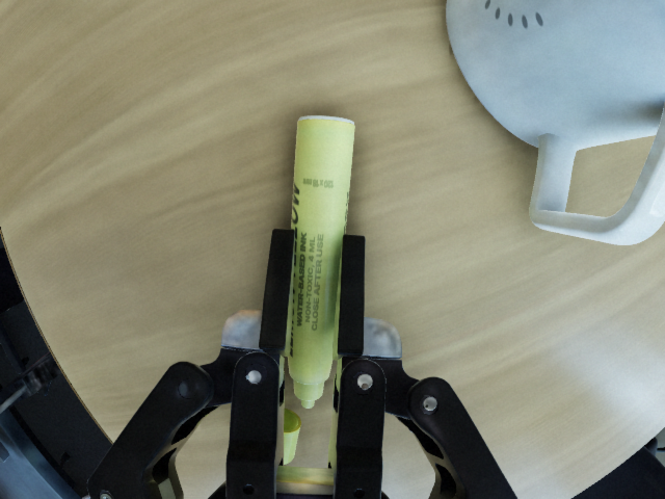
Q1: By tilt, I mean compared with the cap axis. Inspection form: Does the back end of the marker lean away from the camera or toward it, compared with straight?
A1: The back end leans 3° toward the camera.
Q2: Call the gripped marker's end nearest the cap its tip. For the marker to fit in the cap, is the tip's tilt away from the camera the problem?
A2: Yes
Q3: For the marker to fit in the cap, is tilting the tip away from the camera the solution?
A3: No
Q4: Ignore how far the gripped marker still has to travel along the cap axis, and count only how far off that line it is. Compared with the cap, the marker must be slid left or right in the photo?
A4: Left
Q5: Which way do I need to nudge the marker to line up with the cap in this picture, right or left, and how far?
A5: Left, 8.3 mm
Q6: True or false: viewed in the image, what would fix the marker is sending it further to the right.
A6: False
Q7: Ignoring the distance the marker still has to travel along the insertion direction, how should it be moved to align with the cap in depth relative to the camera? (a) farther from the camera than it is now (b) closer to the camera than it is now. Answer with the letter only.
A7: b
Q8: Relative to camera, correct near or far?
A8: Near
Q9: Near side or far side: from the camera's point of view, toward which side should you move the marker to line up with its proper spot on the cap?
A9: Near side
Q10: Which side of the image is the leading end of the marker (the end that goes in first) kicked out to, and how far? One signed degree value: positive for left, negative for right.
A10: -11°
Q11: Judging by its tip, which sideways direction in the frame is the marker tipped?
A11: Right
